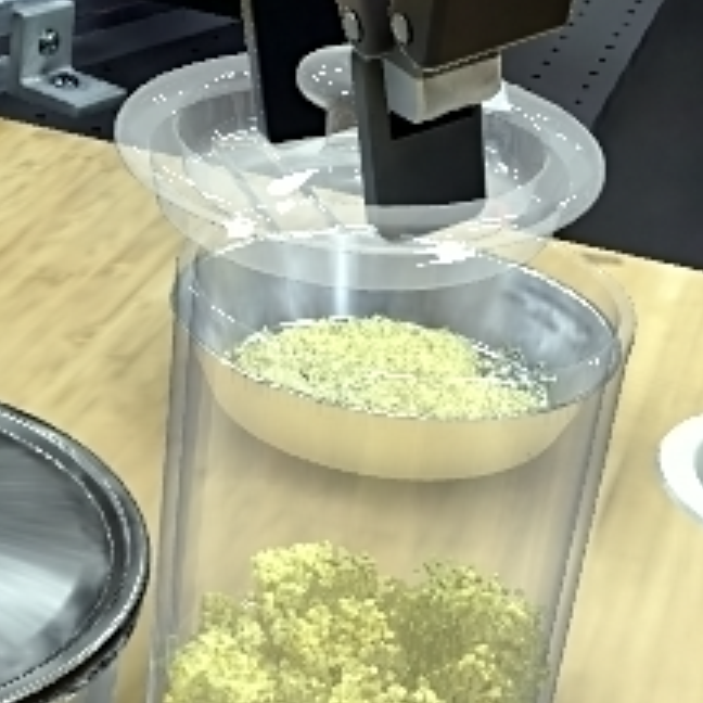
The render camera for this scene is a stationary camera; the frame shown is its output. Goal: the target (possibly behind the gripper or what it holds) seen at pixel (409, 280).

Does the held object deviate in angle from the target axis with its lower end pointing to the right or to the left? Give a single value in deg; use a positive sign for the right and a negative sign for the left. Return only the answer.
2
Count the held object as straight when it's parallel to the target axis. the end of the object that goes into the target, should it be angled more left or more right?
left
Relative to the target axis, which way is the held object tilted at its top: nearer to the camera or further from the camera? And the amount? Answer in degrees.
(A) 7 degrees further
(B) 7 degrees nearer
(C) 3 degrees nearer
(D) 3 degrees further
C
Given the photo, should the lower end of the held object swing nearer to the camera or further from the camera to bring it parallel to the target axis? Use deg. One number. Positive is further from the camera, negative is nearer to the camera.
-3
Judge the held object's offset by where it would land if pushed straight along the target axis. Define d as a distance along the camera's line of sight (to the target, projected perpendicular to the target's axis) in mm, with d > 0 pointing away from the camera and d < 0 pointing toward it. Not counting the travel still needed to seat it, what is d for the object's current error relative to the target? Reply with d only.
9.9
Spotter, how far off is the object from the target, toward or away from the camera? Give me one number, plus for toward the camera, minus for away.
-9.9 mm
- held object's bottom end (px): (357, 208)
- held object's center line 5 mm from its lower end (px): (359, 184)
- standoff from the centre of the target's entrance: 9.0 mm
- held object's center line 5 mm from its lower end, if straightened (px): (360, 184)
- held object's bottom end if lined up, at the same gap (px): (416, 236)
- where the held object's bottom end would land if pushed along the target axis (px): (351, 252)
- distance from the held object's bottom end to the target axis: 15.3 mm
